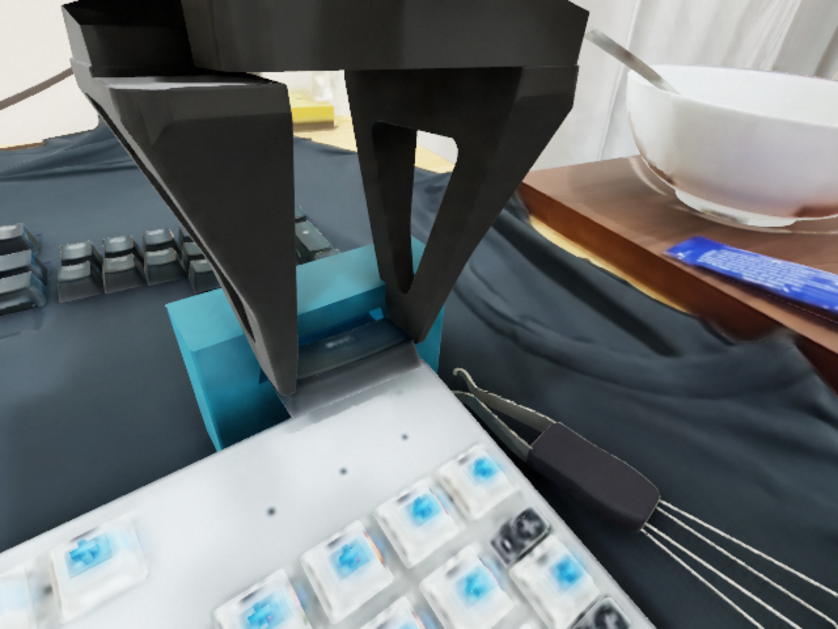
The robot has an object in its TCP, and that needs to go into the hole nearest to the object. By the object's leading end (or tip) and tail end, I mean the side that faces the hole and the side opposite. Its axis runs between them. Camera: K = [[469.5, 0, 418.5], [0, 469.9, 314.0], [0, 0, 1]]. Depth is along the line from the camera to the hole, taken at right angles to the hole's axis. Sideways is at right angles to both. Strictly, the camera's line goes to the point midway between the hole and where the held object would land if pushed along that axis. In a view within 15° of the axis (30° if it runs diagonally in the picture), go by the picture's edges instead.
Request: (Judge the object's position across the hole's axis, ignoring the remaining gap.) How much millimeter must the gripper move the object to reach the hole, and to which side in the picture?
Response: 1.2 mm to the left
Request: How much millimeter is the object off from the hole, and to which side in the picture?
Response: 1.2 mm to the right
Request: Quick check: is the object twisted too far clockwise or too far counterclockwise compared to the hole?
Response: clockwise
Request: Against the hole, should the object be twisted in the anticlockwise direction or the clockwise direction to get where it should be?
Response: anticlockwise
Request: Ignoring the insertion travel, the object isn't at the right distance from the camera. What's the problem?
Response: It's too far from the camera.
